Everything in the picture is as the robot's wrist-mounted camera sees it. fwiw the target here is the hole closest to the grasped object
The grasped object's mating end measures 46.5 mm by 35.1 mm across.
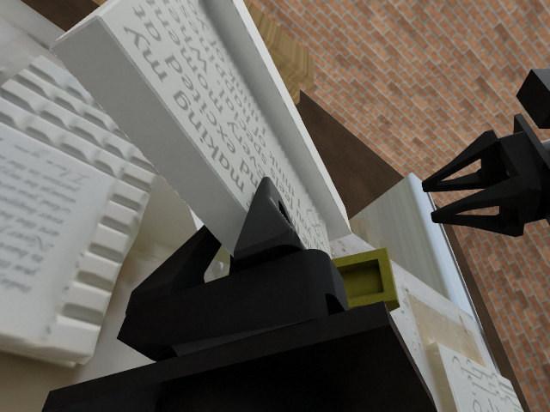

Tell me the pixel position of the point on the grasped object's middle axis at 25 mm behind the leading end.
[313, 210]
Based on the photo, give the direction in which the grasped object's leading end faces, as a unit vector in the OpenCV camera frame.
[0.44, 0.66, 0.60]
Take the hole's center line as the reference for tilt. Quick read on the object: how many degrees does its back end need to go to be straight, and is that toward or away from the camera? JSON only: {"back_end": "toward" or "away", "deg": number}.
{"back_end": "toward", "deg": 5}
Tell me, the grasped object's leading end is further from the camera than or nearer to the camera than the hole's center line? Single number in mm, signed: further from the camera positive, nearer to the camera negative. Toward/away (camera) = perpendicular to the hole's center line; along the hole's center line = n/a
-1.7
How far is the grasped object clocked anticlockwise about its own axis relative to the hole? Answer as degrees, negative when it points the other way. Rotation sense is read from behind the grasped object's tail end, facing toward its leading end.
+6
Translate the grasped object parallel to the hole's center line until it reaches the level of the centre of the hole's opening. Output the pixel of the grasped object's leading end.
[355, 281]
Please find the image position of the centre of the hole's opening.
[356, 279]
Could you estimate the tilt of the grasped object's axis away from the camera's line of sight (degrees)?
46 deg
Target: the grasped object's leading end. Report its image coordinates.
[324, 229]
